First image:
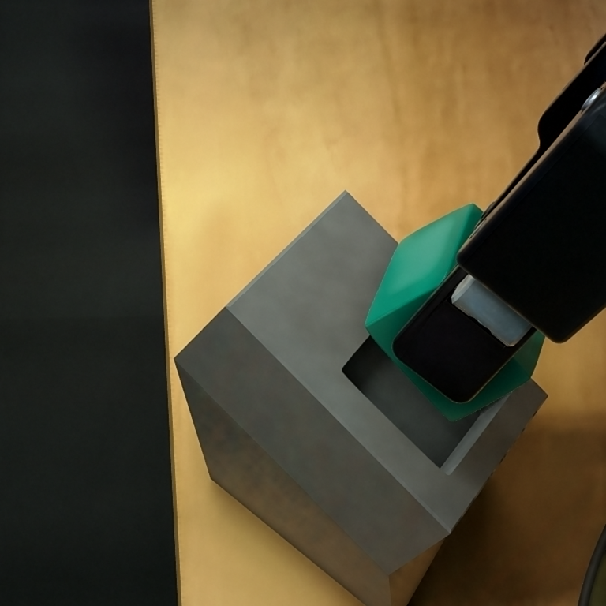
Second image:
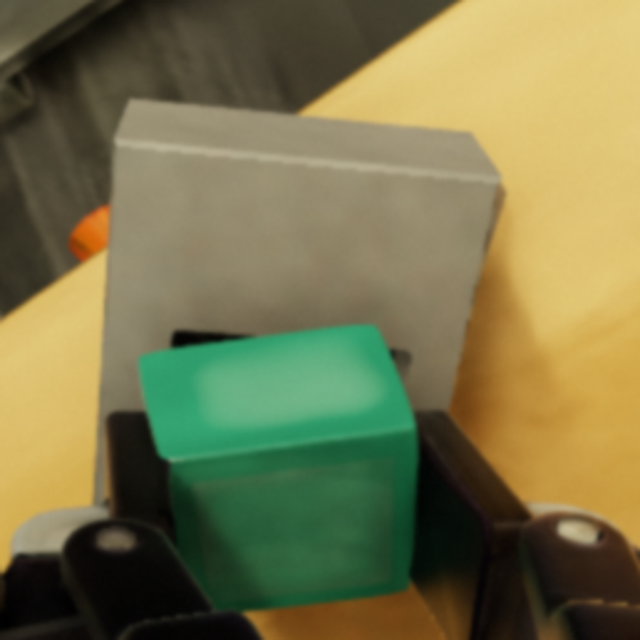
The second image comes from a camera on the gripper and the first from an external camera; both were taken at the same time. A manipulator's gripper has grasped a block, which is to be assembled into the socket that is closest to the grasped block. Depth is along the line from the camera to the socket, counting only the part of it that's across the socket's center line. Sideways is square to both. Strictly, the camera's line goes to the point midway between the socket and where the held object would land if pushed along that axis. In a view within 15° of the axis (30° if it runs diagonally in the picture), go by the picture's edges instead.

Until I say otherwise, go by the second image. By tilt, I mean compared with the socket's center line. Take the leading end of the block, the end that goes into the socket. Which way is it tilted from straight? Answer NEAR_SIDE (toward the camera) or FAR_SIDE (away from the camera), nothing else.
NEAR_SIDE

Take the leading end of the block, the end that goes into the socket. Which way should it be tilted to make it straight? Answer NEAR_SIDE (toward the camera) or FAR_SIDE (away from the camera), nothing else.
FAR_SIDE

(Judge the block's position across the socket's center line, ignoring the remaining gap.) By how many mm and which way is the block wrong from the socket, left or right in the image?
2.5 mm left

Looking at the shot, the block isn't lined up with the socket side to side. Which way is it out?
Left

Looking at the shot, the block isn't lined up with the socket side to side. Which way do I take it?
Right

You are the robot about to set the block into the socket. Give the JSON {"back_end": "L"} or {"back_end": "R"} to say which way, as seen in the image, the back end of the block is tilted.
{"back_end": "R"}

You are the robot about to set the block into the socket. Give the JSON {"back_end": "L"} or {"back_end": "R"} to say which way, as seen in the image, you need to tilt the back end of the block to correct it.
{"back_end": "L"}

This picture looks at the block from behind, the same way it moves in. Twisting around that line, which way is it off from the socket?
Counterclockwise.

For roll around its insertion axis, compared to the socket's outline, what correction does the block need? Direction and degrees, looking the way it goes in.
Clockwise 10.5°

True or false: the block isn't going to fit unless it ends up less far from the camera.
False

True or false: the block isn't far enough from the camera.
True
